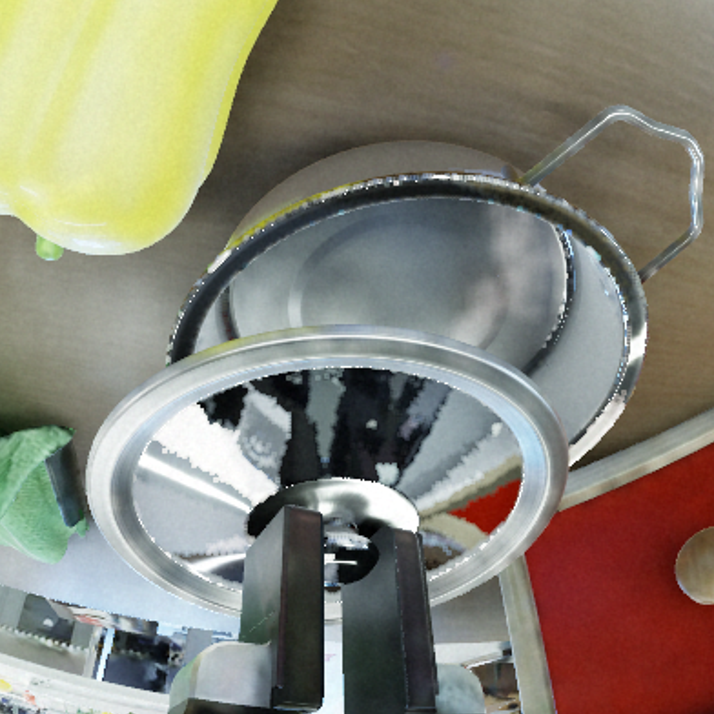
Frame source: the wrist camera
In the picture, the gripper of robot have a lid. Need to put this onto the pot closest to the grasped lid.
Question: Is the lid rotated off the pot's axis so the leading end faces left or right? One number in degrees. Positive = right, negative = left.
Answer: -3
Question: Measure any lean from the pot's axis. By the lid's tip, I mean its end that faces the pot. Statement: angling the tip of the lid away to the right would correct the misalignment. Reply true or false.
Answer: true
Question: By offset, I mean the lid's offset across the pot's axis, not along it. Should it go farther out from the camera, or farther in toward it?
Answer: Farther in toward the camera, 15.3 mm.
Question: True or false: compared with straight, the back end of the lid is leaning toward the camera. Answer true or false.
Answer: true
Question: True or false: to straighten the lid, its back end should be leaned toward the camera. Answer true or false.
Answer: false
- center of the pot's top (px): (416, 404)
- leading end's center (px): (330, 514)
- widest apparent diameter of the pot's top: 488 px
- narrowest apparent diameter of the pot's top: 345 px
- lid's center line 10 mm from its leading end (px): (333, 555)
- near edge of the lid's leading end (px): (302, 354)
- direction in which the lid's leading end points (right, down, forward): [-0.02, -0.53, 0.85]
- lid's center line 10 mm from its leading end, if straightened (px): (330, 558)
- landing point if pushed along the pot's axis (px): (330, 456)
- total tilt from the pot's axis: 6°
